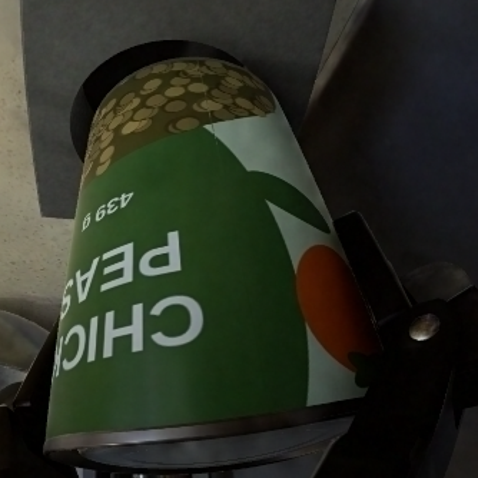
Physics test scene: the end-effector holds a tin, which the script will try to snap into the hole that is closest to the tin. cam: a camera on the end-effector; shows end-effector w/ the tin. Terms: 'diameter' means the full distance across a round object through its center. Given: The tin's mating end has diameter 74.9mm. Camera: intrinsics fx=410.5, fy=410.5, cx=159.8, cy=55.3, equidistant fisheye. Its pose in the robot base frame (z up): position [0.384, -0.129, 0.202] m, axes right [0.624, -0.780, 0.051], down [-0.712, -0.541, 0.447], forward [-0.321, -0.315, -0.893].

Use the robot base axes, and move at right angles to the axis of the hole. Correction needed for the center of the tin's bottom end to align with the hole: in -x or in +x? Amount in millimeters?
1 mm -x
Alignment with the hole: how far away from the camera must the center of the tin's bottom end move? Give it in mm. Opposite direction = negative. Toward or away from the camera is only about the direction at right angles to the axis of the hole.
-5
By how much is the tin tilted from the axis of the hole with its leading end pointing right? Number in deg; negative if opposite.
1.3
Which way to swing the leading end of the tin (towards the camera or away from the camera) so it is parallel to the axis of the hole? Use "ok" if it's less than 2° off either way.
ok
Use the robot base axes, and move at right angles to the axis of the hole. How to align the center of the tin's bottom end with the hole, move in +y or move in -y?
+y
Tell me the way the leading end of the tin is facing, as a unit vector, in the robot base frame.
[0.02, -0.01, -1.00]
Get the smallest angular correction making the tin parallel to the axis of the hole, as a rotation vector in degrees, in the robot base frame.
[1, 1, 0]
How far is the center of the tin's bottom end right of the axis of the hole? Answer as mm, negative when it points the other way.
6
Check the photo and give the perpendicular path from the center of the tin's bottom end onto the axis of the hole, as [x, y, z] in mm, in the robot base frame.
[-1.2, 7.9, 0.0]
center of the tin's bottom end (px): (188, 142)
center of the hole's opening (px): (169, 131)
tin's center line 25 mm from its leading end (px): (194, 189)
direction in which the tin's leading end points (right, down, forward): [-0.03, -0.46, 0.89]
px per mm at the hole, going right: 2.6
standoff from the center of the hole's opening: 3 mm
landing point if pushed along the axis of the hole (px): (187, 138)
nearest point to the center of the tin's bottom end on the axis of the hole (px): (170, 135)
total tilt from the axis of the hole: 1.4°
